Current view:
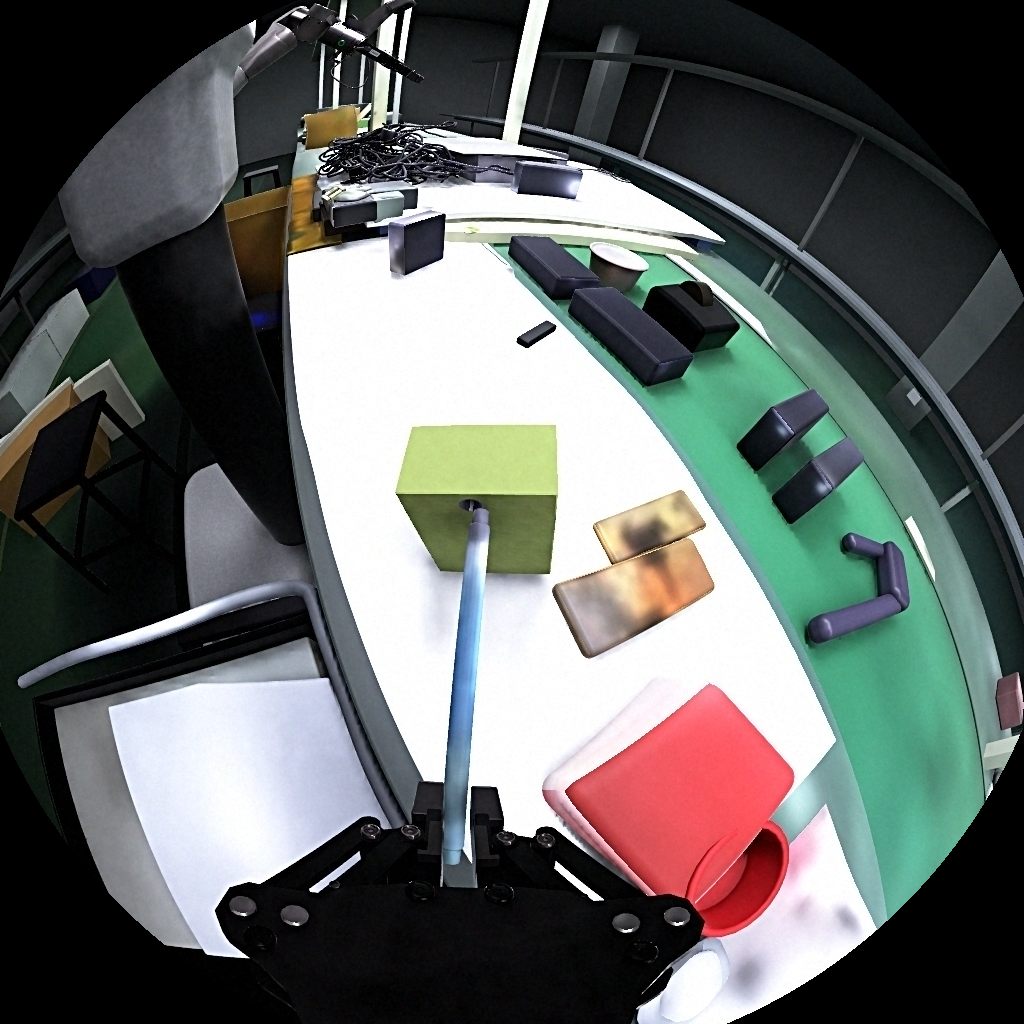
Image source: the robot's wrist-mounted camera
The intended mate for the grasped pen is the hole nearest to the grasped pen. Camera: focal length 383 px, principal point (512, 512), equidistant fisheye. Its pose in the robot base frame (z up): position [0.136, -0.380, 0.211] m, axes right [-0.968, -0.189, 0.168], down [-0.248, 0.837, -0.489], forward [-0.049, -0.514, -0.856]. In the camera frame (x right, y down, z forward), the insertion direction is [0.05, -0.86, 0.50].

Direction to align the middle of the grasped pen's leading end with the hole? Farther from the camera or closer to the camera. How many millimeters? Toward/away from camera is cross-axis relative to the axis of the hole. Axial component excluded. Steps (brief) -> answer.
Leading end at (481, 511), hole at (471, 505)
Gap along the axis ≈ 3.2 mm
Pushed straight in, it lands at (482, 504)
Its miss has a component of 2.3 px closer to the camera
Scale that way ≈ 1.29 px/mm
Offset = 2.3 / 1.29 = 1.8 mm
Final answer: 1.8 mm farther
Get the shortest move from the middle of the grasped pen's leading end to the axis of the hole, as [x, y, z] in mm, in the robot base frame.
[4.1, 0.6, -1.9]
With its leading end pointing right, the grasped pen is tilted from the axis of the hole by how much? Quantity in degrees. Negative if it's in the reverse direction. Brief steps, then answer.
Leading end at (481, 511)
50 mm back along its center line: (467, 641)
If it were straight, that would be at (469, 639)
The difference has a component of 1.4 px left
At about 2.93 px/mm, that's 1.4 / 2.93 = 0.5 mm
Its tail end leans asin(0.5 / 50) = 1° that way, so its leading end points right
Final answer: 1
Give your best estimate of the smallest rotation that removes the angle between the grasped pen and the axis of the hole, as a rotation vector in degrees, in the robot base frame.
[4, 1, 0]
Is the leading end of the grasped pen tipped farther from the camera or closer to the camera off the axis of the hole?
closer
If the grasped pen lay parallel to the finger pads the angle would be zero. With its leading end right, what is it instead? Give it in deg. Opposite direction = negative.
1
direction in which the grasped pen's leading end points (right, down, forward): [0.07, -0.89, 0.45]
